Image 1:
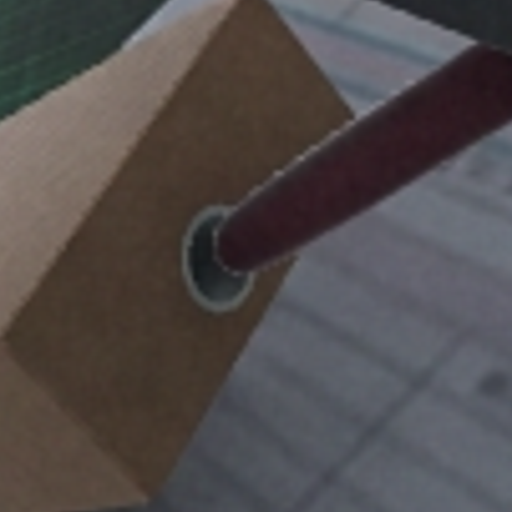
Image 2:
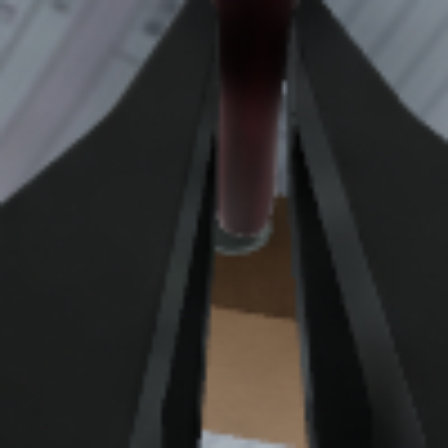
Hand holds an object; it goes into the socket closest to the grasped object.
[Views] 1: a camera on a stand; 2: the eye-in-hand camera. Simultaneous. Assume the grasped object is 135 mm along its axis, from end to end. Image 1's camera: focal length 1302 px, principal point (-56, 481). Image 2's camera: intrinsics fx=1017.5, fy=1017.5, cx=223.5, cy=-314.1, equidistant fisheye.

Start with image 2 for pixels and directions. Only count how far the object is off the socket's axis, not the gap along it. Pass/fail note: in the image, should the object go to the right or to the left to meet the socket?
To the left
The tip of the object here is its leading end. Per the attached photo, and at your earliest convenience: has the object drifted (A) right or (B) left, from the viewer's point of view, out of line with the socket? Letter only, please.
A
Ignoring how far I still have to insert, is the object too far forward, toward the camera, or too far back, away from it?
It's too far forward.
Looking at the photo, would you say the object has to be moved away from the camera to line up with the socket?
Yes
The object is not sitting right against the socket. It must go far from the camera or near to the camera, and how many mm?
Far from the camera, by 2 mm.
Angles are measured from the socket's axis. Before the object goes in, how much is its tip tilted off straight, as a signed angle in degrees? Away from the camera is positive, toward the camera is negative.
+12°
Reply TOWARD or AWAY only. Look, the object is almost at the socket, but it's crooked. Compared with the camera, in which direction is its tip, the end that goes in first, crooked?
AWAY
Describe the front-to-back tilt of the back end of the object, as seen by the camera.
Leaning toward the camera
